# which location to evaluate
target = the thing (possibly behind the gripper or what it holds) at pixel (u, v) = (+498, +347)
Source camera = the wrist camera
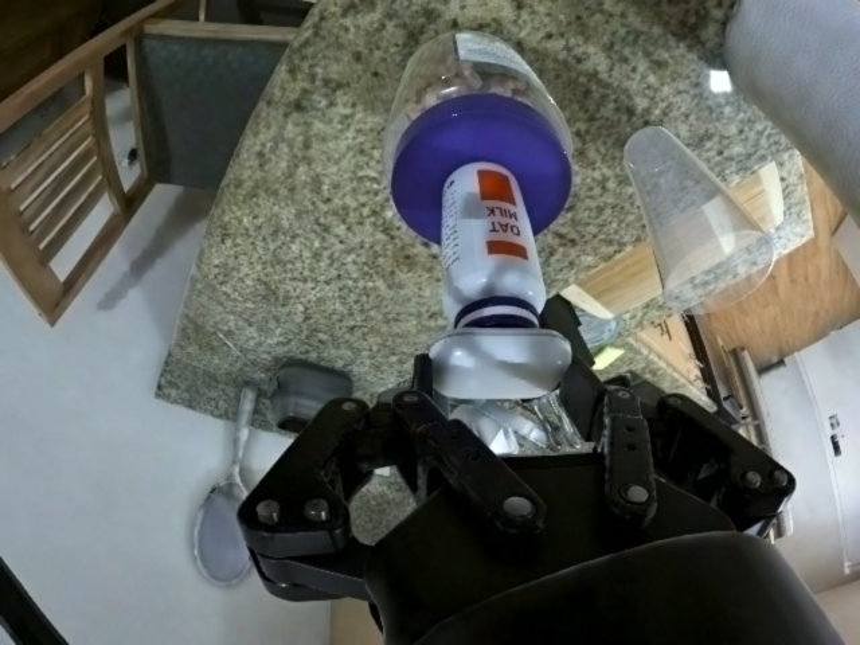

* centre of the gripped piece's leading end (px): (497, 347)
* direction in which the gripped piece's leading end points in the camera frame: [0.02, -0.83, 0.55]
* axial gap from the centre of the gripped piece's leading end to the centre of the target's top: 1 mm
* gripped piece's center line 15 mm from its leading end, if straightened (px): (500, 378)
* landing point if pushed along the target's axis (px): (497, 344)
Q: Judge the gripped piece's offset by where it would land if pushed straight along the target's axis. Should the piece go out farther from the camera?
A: Yes
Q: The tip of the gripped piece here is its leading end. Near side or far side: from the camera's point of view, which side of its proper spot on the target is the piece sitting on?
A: Near side
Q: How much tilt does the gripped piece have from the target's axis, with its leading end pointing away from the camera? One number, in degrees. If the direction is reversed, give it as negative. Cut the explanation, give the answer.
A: 1
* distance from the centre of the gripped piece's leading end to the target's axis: 2 mm
